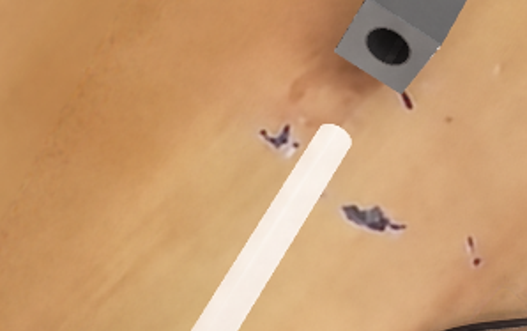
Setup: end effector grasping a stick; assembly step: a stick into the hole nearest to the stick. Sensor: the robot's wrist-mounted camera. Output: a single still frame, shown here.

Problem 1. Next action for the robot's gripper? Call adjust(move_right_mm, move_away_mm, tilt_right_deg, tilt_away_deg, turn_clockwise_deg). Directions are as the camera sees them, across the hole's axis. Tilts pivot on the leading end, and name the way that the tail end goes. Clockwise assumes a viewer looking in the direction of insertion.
adjust(0.0, -0.2, 0, 0, 0)
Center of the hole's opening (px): [387, 46]
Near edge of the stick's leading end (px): [340, 127]
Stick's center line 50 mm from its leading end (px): [257, 269]
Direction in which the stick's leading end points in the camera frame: [0.49, -0.83, 0.28]
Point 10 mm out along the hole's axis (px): [374, 70]
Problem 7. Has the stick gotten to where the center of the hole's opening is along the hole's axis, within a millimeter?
No
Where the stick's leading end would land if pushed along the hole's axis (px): [387, 47]
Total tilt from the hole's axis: 0.3 degrees
